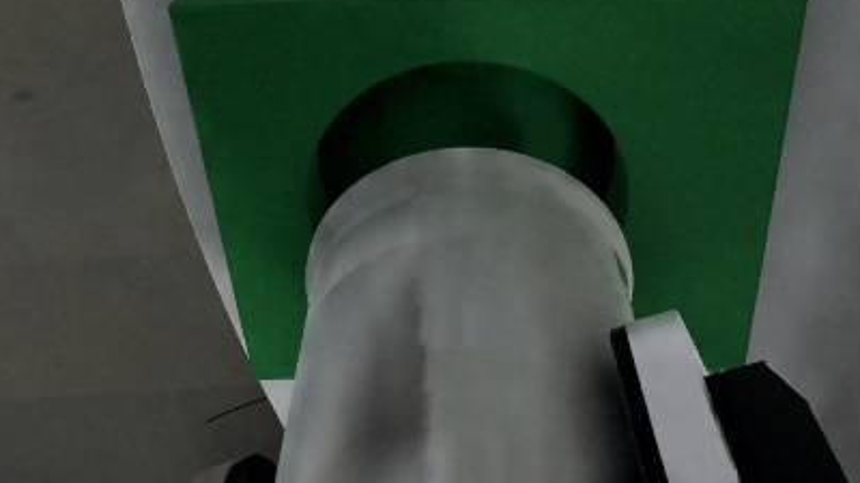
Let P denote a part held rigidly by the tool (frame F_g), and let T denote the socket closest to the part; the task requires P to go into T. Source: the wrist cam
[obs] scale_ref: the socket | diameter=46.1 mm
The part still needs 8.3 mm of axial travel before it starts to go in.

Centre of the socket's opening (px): [466, 205]
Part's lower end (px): [467, 277]
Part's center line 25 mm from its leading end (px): [470, 431]
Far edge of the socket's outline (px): [468, 325]
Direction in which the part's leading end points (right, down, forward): [0.03, -0.48, 0.87]
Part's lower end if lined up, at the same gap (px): [466, 242]
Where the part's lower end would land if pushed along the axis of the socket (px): [467, 239]

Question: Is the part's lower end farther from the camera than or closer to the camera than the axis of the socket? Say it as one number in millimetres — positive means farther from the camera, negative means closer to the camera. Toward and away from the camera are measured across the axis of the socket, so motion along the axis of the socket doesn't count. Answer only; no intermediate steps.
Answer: +6.2

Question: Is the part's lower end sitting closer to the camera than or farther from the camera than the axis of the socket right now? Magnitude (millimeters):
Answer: Farther, 6.2 mm

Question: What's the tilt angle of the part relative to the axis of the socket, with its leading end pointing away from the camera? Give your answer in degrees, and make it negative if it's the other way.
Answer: -0.7
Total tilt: 0.7°
